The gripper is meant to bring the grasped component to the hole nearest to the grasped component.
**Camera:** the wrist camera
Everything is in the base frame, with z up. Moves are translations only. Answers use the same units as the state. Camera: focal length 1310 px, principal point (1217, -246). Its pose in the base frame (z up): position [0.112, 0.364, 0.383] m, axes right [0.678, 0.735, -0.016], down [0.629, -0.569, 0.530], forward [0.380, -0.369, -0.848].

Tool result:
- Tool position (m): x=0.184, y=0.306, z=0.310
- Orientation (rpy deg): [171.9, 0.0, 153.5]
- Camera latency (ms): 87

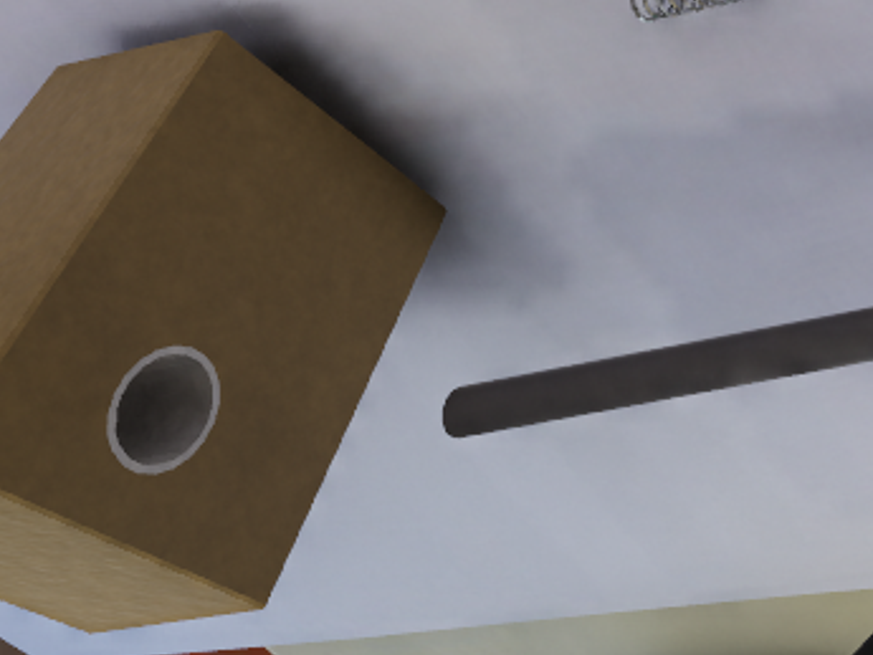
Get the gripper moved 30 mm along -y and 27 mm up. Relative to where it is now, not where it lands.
x=0.000, y=-0.030, z=0.027
